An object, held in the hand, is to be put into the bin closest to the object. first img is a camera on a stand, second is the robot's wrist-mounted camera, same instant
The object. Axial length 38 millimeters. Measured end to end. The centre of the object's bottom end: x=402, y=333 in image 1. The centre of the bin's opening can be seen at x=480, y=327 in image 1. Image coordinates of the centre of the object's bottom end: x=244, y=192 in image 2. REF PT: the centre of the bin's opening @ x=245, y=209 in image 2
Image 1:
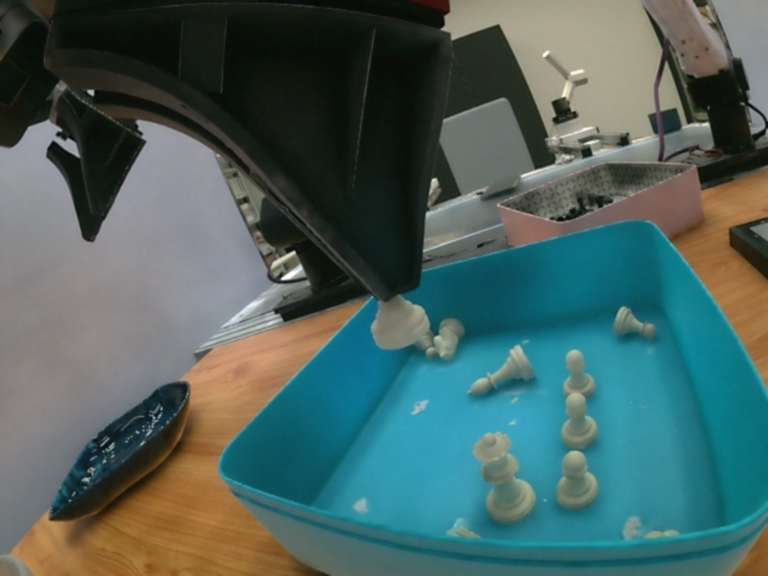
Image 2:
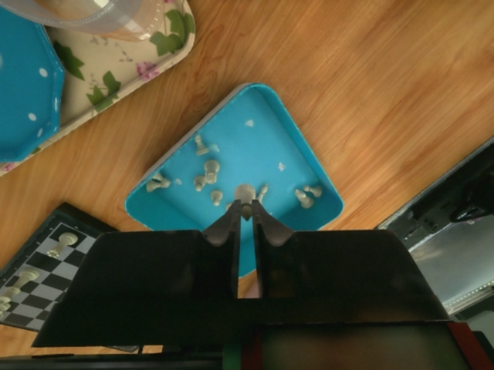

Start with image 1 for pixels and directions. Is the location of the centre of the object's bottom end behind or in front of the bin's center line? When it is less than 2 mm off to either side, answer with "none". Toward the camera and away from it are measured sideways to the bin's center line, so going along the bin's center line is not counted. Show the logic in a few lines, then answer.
Image 1: leading end at x=402, y=333, bin at x=480, y=327
Image 2: leading end at x=244, y=192, bin at x=245, y=209
Let g be the gap along the axis, d the offset away from image 1's camera, and s the offset to the right in image 1
s ≈ -27.8 mm
In image 1 it looks 6.8 mm out along the axis: 0.88 g + 0.46 d + 0.05 s = 6.8
In image 2 it looks 2.5 mm across the axis (right is positive): 0.84 d - 0.54 s = 2.5
Solving: g = 17.1 mm, d = -14.9 mm
=> in front
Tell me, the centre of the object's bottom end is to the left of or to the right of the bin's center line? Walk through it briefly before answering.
Leading end at x=402, y=333, bin at x=480, y=327
Gap along the axis ≈ 17.0 mm
Pushed straight in, it lands at x=420, y=371
Its miss has a component of 72.1 px to the left
Scale that way ≈ 2.59 px/mm
Offset = 72.1 / 2.59 = 27.8 mm
=> left
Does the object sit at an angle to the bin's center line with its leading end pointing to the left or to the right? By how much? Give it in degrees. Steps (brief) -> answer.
Leading end at x=402, y=333
10 mm back along its center line: x=393, y=309
If it were straight, that would be at x=391, y=309
The difference has a component of 1.5 px to the right
At about 2.92 px/mm, that's 1.5 / 2.92 = 0.5 mm
Its tail end leans asin(0.5 / 10) = 3° that way, so its leading end points to the left
=> 3° left
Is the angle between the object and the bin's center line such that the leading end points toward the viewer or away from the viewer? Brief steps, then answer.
If it were straight, the object would be seen about 66° from end-on
It's seen about 63° from end-on
Its tail end leans 66 - 63 = 3° toward the viewer, so its leading end points away from the viewer
=> away
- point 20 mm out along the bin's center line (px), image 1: x=464, y=283
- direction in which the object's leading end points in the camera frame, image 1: [0.35, 0.88, 0.33]
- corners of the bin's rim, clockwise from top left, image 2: x=117, y=207, x=262, y=74, x=348, y=210, x=236, y=281
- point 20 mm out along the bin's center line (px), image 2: x=247, y=221
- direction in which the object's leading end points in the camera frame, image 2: [-0.06, -0.50, 0.86]
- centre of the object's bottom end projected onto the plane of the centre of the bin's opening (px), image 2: x=242, y=184
